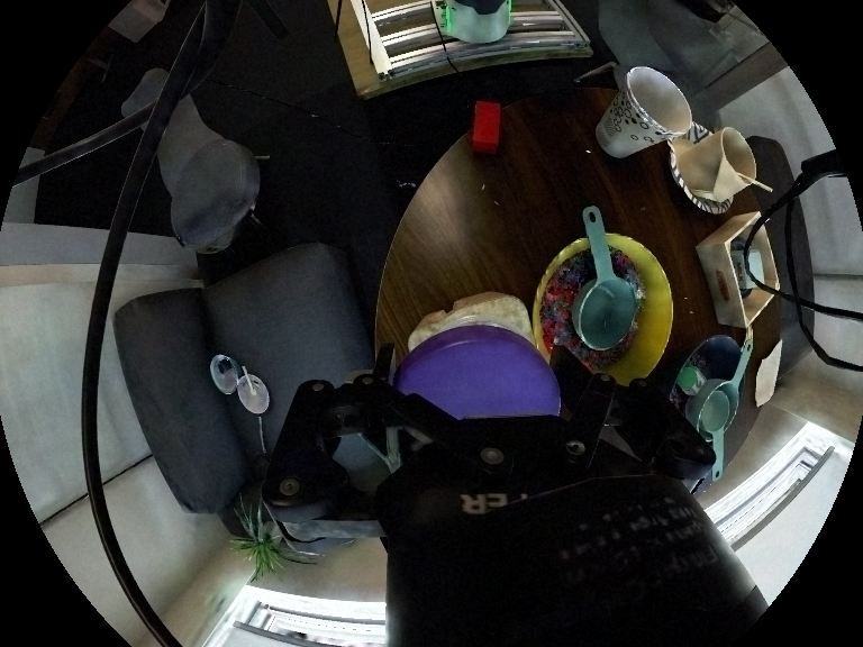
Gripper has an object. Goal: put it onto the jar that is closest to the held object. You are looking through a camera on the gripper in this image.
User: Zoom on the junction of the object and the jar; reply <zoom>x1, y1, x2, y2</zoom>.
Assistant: <zoom>330, 270, 570, 510</zoom>
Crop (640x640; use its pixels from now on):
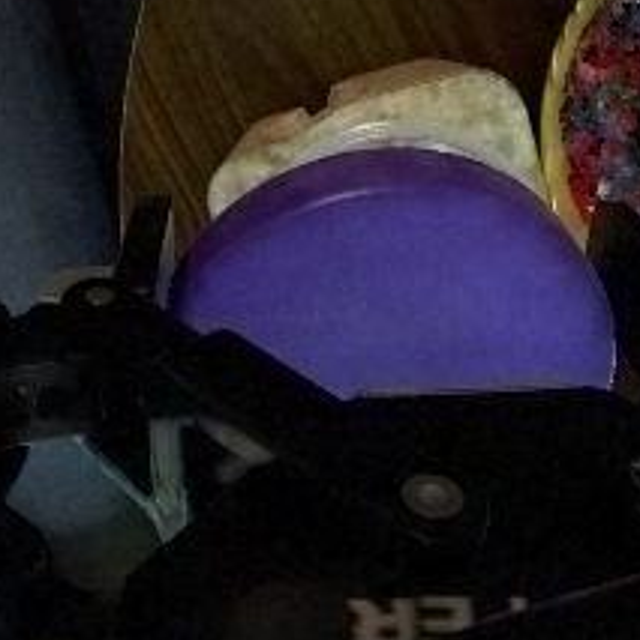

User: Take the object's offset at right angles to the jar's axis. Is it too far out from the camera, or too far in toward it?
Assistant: Too far in toward the camera, 2.5 mm.

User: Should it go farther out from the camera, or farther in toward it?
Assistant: Farther out from the camera, 2.5 mm.
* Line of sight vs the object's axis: 37°
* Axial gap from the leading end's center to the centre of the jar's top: 41.7 mm
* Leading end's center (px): (380, 360)
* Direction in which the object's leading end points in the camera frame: [-0.03, -0.36, 0.93]

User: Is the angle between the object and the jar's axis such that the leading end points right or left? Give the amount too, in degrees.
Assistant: Left, 1°

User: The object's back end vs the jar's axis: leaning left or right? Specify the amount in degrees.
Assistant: Right, 1°
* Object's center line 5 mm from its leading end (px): (384, 374)
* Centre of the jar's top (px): (406, 298)

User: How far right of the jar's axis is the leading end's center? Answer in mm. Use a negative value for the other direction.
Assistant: -9.2
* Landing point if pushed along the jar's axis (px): (370, 298)

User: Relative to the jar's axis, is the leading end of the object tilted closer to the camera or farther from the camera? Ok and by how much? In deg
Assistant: Closer, 14°
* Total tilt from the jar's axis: 14°
